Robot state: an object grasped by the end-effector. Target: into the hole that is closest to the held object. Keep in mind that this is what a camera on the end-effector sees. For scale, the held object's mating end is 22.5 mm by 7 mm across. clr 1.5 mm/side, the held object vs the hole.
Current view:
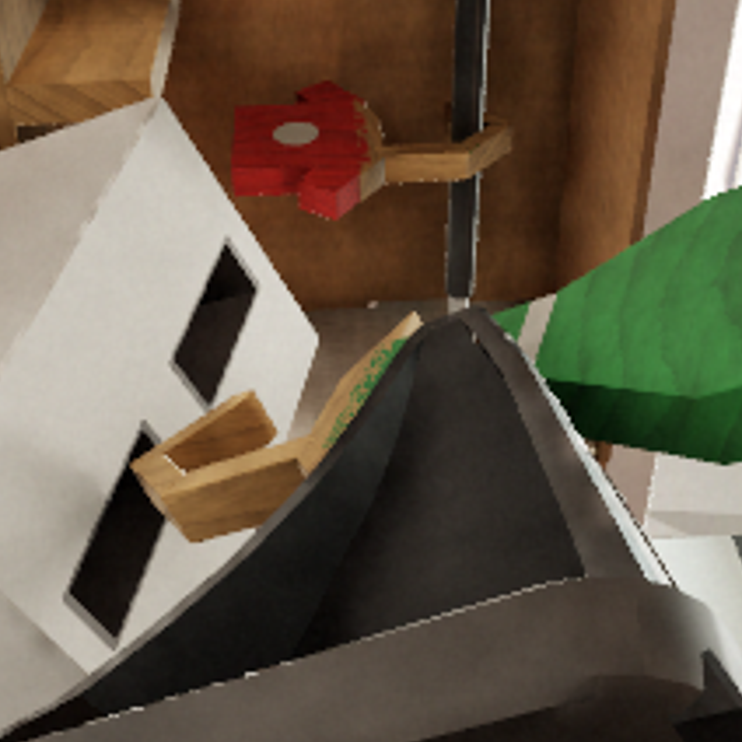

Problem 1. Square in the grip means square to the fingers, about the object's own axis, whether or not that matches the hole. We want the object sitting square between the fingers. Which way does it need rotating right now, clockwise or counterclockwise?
It needs rotating counterclockwise, by 15°.
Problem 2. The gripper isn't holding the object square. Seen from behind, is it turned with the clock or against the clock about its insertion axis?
It's turned with the clock.
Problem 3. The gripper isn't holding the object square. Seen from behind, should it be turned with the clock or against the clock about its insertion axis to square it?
It should be turned against the clock.
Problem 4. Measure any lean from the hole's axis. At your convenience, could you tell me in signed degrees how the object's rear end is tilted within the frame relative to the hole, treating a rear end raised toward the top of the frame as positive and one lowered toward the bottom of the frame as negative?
+6°
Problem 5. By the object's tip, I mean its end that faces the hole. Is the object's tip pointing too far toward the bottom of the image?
Yes
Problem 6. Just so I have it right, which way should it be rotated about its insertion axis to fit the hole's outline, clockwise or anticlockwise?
Anticlockwise
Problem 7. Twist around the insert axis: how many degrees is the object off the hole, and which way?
15°, clockwise
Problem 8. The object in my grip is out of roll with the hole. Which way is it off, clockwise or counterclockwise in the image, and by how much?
Clockwise, by 15°.
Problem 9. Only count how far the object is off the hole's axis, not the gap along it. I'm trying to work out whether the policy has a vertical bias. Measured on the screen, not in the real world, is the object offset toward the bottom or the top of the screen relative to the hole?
Top
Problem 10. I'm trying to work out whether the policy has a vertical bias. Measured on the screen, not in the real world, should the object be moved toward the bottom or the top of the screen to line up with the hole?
Bottom
